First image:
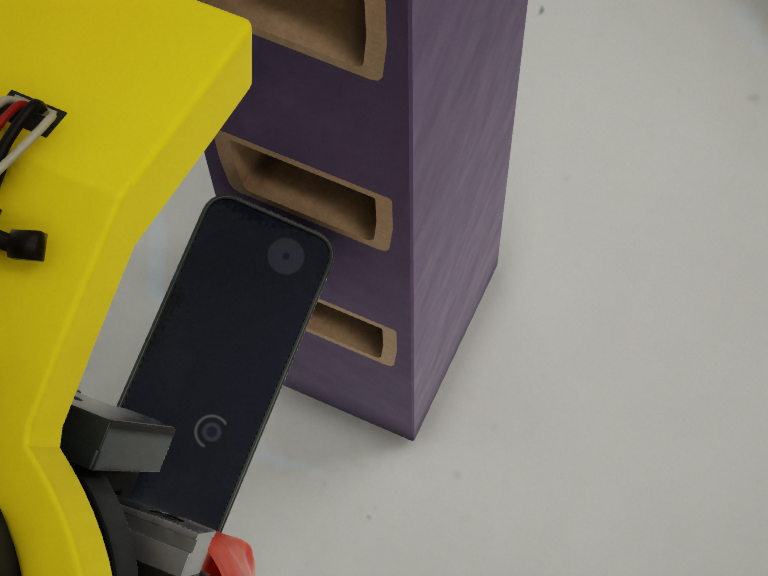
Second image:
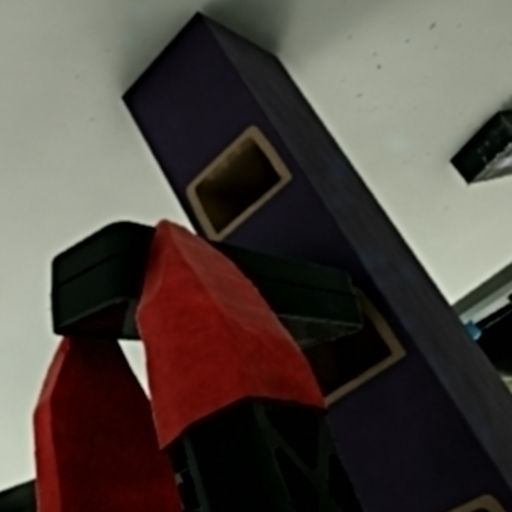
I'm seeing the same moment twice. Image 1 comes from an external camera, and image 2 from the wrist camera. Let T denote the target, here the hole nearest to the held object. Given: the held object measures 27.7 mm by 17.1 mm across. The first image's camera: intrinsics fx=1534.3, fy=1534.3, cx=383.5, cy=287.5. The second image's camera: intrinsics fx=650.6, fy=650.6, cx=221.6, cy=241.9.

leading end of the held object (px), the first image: (273, 222)
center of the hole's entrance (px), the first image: (305, 192)
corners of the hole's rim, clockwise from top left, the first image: (229, 139), (375, 198), (377, 244), (240, 188)
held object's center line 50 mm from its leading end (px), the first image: (175, 452)
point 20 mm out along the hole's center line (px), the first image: (259, 277)
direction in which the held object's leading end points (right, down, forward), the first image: [0.37, -0.91, 0.21]
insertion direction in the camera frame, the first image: [0.42, -0.83, 0.36]
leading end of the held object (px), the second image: (324, 312)
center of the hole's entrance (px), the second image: (333, 350)
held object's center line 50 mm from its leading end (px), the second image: (210, 296)
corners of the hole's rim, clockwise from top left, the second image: (280, 348), (354, 294), (392, 353), (312, 405)
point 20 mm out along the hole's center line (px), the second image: (302, 356)
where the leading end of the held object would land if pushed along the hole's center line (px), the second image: (330, 312)
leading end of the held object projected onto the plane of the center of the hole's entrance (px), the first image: (282, 205)
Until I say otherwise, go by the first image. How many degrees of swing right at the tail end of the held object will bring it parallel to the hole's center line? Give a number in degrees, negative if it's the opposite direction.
-5
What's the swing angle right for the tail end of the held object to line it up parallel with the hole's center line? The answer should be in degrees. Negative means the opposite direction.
-5
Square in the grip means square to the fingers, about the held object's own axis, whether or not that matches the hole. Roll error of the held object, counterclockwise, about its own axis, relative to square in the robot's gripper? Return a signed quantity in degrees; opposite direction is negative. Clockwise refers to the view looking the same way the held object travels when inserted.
-17
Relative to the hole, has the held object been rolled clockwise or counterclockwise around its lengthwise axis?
clockwise
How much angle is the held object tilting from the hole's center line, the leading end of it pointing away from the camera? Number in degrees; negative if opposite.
-8
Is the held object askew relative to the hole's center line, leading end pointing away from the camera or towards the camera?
towards
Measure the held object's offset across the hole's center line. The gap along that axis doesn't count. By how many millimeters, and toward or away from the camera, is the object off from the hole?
11.3 mm away from the camera.
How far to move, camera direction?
11.3 mm toward the camera.
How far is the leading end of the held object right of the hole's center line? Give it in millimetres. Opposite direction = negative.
-2.8
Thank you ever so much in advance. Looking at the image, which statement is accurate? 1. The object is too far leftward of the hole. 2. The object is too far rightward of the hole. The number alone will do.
1
